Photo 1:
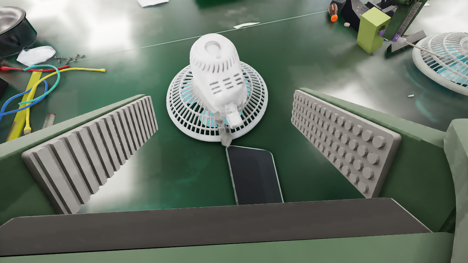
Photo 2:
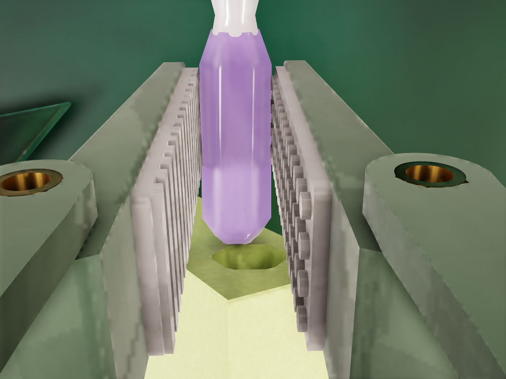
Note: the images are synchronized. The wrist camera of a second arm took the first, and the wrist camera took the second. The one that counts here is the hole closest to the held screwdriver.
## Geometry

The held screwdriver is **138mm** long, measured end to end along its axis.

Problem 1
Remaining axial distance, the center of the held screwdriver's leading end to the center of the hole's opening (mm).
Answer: 2.9 mm
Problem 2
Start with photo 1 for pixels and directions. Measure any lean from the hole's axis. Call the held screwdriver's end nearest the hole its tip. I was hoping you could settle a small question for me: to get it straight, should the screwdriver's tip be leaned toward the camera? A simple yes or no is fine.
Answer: Yes
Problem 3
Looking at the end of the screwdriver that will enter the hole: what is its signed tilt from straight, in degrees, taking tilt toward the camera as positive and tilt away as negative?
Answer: -5°
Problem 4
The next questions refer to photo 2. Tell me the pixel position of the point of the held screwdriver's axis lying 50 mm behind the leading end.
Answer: [235, 19]
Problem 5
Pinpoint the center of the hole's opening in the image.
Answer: [250, 256]
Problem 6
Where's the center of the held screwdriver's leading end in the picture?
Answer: [236, 234]
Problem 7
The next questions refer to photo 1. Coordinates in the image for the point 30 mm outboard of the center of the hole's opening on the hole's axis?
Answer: [391, 35]
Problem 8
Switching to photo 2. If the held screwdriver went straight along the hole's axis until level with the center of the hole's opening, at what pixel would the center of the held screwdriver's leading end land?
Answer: [237, 245]
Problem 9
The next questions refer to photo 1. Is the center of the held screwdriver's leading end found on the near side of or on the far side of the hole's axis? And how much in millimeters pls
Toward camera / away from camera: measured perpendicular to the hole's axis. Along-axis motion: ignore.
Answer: far side, 6.0 mm
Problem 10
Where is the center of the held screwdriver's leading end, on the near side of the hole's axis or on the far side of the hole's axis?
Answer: far side
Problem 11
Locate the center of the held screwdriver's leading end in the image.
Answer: [381, 32]
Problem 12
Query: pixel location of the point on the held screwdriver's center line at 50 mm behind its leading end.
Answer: [399, 39]
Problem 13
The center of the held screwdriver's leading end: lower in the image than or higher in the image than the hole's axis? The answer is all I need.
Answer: lower
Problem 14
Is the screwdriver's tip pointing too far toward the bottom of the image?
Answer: Yes
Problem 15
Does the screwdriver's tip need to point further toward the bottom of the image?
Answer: No
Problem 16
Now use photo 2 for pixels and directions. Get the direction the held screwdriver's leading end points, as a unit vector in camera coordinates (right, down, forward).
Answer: [0.00, 0.92, 0.40]
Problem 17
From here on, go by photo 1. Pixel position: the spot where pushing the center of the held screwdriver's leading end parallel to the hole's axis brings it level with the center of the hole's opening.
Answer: [380, 31]
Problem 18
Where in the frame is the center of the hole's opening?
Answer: [381, 28]
